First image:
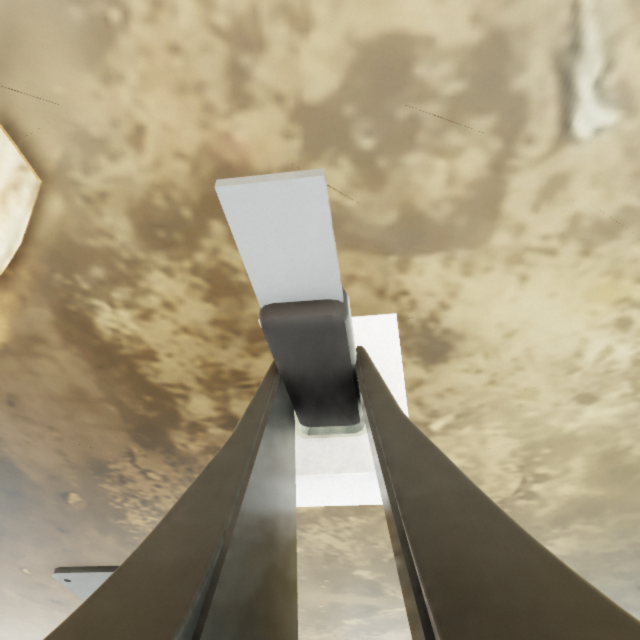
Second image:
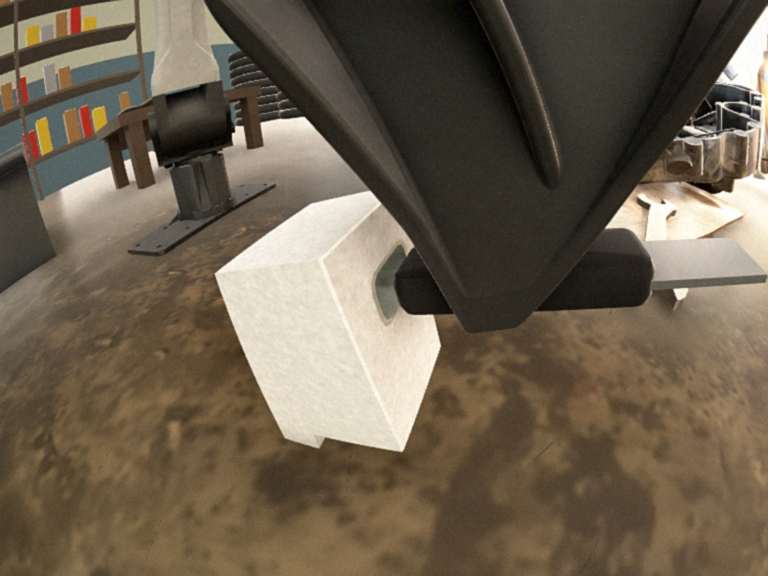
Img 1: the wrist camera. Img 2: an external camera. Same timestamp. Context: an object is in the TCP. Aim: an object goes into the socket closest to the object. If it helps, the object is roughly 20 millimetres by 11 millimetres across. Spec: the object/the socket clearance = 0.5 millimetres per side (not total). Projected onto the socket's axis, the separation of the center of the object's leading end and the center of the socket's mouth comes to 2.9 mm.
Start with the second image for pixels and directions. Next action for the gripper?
It's lined up and straight, so push it straight in.
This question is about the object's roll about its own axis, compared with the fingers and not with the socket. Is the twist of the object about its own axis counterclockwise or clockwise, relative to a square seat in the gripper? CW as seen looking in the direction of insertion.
Clockwise
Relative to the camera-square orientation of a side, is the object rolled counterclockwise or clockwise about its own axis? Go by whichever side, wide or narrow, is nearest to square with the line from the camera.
Counterclockwise
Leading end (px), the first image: (331,413)
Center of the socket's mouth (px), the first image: (331,416)
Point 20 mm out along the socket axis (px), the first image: (323,385)
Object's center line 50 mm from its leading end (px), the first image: (305,314)
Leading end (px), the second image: (405,277)
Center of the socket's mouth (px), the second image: (394,279)
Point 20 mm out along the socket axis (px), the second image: (475,274)
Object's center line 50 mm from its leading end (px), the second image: (619,264)
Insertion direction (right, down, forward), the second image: [-0.90, 0.05, 0.44]
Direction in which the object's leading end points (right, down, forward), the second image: [-0.90, 0.05, 0.44]
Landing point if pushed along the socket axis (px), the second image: (393,278)
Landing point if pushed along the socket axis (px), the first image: (332,418)
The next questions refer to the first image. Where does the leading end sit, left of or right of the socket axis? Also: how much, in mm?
Right, 0.1 mm
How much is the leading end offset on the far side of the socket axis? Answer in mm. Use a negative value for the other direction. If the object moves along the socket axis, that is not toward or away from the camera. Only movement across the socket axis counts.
-0.6
